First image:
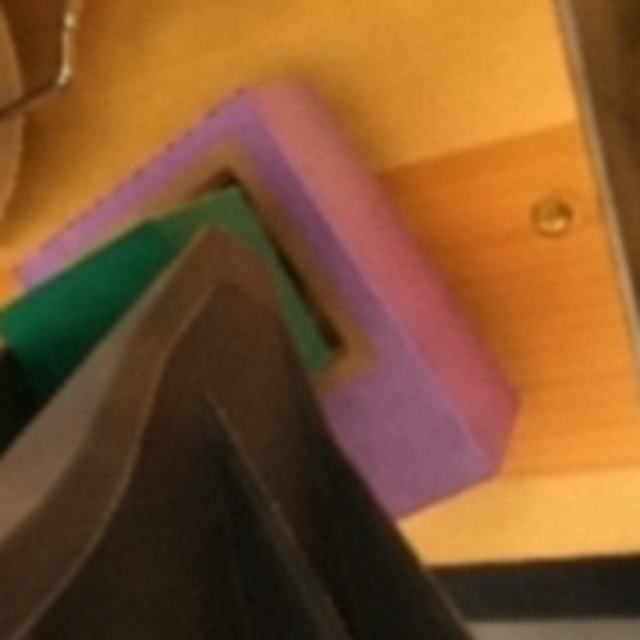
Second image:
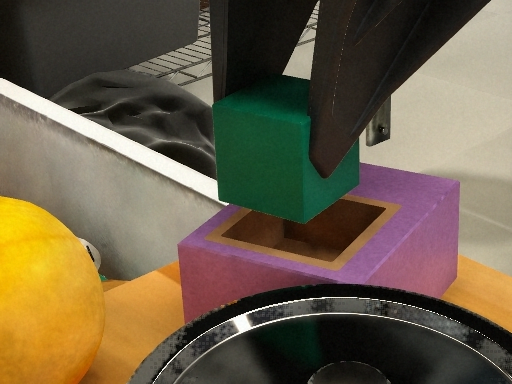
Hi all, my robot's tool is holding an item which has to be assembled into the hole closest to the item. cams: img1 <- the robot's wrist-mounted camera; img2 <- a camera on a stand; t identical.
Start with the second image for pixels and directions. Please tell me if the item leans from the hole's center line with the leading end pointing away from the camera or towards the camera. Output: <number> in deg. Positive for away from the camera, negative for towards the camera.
-1

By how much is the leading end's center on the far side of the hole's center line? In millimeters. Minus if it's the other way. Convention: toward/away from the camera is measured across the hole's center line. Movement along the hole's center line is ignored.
2.3

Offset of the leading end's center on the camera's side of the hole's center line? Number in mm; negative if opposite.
-2.3

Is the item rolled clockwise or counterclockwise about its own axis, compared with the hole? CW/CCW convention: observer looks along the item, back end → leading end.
Clockwise
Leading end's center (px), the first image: (207, 312)
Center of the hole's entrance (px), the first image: (206, 313)
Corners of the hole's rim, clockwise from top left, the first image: (77, 276), (228, 164), (352, 353), (187, 449)
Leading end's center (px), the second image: (289, 193)
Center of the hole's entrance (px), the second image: (304, 221)
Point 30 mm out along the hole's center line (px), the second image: (301, 123)
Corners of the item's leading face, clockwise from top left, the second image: (217, 201), (276, 164), (360, 185), (304, 225)
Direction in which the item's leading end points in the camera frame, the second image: [0.05, 0.90, 0.43]
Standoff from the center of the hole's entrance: 8.1 mm
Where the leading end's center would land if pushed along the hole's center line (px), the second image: (290, 218)
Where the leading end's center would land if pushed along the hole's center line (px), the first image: (227, 299)

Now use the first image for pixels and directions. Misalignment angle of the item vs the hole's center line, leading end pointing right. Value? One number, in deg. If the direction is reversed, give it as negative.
0
